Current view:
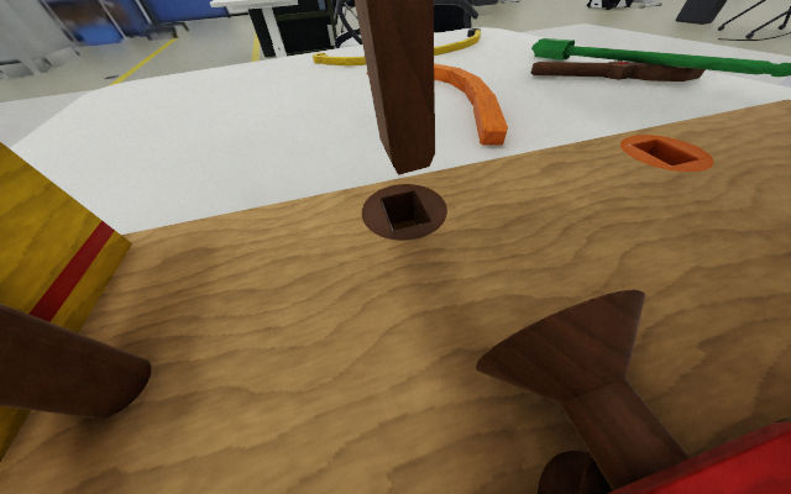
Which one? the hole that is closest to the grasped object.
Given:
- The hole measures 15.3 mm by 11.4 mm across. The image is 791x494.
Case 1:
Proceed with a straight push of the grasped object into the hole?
Not yet. Tilt the grasped object's upper end 4.5 degrees to the right, pivoting on its bottom. Move the grasped object 2 mm to the left. Then push it straight in.
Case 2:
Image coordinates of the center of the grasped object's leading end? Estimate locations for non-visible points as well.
[407, 160]
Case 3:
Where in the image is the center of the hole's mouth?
[403, 209]
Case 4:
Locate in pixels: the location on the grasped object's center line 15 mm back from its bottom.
[401, 100]
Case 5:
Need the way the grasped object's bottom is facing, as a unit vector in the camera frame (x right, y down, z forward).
[0.13, 0.65, 0.75]
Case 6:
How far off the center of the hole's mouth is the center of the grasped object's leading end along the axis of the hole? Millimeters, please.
17 mm
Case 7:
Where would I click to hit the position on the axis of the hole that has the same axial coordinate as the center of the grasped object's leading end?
[401, 160]
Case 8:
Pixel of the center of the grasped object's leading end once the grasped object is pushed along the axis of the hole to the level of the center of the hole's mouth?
[408, 208]
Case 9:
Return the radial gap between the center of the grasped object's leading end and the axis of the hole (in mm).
2
